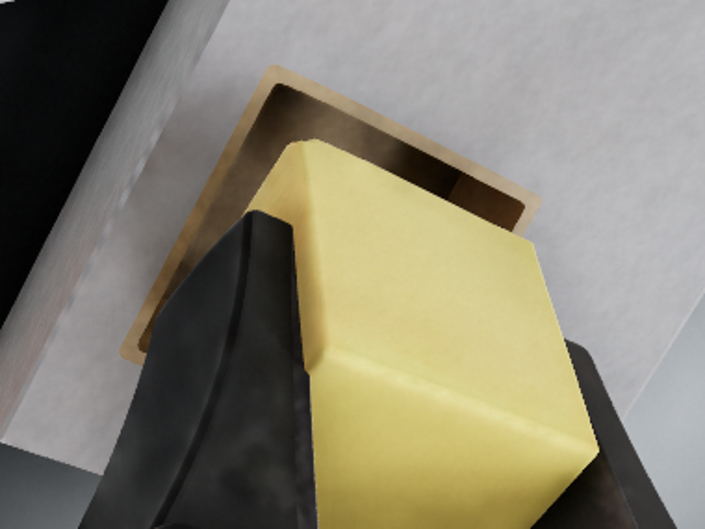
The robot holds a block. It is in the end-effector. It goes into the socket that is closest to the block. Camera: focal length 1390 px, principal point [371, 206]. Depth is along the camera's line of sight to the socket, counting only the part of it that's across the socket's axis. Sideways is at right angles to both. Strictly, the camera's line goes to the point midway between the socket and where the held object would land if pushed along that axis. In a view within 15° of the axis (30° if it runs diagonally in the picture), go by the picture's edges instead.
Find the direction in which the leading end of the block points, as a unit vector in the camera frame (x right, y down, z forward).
[-0.12, -0.59, 0.80]

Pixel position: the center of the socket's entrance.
[334, 276]

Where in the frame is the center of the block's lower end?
[345, 287]

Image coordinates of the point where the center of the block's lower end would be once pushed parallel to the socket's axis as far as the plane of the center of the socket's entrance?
[335, 269]

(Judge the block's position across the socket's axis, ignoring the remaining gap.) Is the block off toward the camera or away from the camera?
toward the camera

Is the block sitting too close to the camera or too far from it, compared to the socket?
Too close

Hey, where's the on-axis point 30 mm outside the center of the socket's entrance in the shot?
[400, 391]

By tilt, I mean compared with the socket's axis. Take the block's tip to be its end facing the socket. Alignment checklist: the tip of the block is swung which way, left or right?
right

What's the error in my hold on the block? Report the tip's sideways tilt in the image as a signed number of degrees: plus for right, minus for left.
13°

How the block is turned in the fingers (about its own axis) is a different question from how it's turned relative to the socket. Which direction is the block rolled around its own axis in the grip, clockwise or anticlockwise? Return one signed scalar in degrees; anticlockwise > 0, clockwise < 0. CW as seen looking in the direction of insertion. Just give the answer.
1

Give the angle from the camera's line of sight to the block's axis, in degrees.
40

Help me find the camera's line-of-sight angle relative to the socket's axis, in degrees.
28

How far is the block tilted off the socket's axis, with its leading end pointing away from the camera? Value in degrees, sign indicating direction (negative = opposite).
-10

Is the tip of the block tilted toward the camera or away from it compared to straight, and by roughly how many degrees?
Toward the camera, 10°

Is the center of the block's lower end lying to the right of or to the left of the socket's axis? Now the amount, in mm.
0 mm
